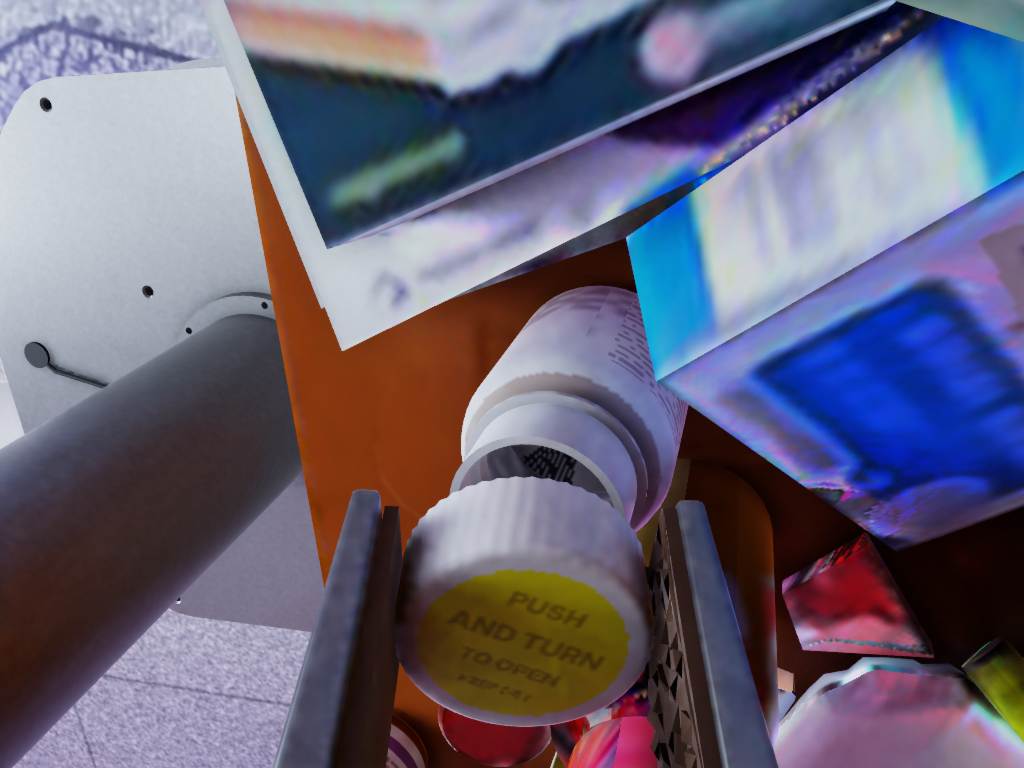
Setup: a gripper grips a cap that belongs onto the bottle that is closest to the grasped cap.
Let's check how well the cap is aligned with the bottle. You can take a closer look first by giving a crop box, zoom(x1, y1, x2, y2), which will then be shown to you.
zoom(200, 300, 650, 750)
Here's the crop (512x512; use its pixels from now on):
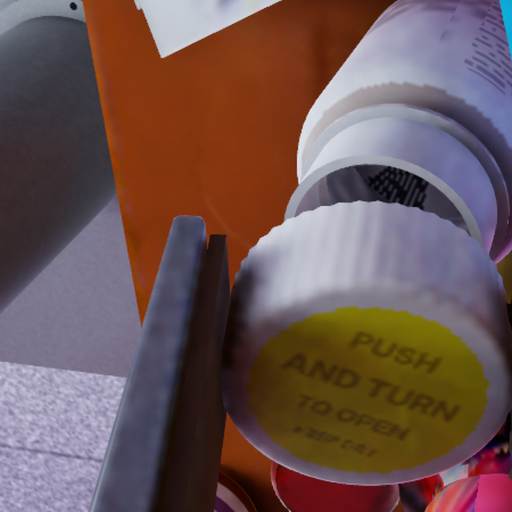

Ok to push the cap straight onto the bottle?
No. Swing the cap's back end 16 degrees left and 3 degrees closer to the camera, pivoting on its leading end. Shift the cap 0.002 m left. Then push it straight on.

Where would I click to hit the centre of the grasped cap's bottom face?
(368, 309)

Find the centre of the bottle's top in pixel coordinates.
(381, 247)

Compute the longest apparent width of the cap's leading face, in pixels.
275

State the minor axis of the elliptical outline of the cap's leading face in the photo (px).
202

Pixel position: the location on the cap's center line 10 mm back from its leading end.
(367, 364)

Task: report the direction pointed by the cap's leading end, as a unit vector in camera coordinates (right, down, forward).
[0.02, -0.53, 0.85]

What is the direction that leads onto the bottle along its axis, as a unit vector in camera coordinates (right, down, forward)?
[0.26, -0.40, 0.88]

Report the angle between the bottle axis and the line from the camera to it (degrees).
35

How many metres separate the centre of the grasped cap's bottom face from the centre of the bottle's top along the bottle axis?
0.015 m

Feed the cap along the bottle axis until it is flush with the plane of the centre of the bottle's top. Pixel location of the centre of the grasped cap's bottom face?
(393, 251)

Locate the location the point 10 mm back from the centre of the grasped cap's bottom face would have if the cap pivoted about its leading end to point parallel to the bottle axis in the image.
(348, 354)

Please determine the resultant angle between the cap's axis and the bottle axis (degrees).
16
